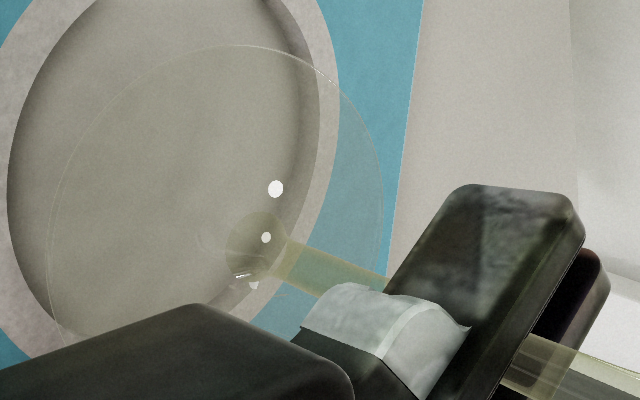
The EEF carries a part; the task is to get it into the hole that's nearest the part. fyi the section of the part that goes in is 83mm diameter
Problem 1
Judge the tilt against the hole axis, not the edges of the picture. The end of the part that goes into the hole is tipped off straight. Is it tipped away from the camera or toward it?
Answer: away
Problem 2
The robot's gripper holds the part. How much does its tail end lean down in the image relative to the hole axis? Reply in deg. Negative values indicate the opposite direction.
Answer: -1
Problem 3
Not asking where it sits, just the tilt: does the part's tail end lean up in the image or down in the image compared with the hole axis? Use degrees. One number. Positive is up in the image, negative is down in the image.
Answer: 1
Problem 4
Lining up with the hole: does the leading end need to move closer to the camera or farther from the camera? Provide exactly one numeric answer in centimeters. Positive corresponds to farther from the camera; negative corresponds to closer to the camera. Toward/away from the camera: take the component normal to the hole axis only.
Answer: -0.87
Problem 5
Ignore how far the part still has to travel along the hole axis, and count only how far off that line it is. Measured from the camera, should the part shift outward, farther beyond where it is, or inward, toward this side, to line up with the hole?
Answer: Inward
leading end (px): (235, 237)
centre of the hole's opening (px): (192, 165)
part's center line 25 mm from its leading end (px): (303, 266)
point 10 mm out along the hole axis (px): (223, 178)
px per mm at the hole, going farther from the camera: 3.3
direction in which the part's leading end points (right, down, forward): [-0.61, -0.18, 0.77]
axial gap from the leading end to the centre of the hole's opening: 1.19 cm
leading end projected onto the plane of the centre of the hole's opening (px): (198, 221)
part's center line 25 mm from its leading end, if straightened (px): (322, 276)
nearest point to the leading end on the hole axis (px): (230, 180)
